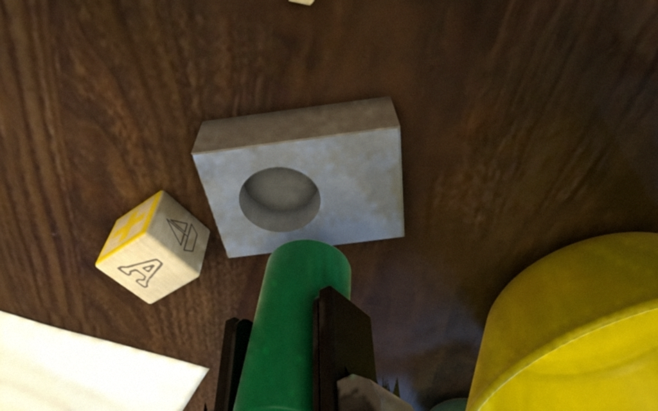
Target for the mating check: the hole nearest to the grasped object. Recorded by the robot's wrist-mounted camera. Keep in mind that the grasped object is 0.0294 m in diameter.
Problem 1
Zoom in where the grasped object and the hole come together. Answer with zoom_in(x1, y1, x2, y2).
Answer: zoom_in(220, 61, 570, 411)
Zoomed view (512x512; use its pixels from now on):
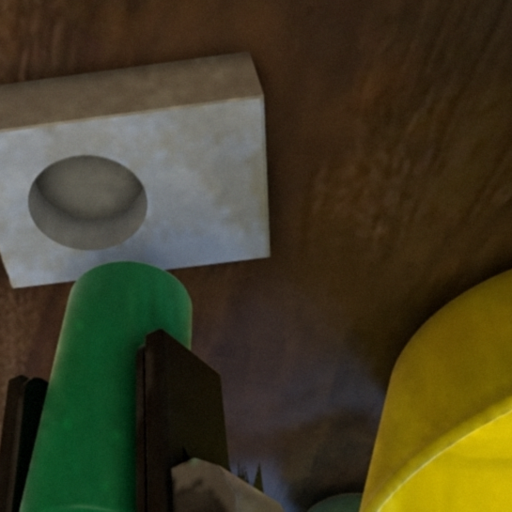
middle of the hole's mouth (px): (88, 205)
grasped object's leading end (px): (130, 304)
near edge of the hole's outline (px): (88, 155)
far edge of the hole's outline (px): (88, 250)
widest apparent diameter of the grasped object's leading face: 123 px
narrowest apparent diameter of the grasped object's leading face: 85 px
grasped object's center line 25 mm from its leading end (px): (119, 390)
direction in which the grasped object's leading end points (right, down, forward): [0.06, -0.62, 0.78]
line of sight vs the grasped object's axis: 46°
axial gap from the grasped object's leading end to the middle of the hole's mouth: 25 mm
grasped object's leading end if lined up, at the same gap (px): (83, 270)
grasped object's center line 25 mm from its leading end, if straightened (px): (131, 389)
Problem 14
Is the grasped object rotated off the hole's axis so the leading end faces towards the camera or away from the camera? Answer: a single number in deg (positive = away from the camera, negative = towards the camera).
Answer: -1
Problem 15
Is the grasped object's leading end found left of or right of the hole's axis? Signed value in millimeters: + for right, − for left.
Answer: 11
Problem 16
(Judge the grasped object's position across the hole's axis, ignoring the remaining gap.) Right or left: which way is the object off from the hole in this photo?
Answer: It's off to the right.
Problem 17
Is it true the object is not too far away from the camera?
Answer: No
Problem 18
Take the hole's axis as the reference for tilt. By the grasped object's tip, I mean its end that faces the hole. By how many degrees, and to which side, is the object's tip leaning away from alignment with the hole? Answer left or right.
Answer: 6 degrees, right
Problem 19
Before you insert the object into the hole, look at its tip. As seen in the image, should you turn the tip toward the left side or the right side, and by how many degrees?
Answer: The left side, 6 degrees
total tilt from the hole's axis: 6°
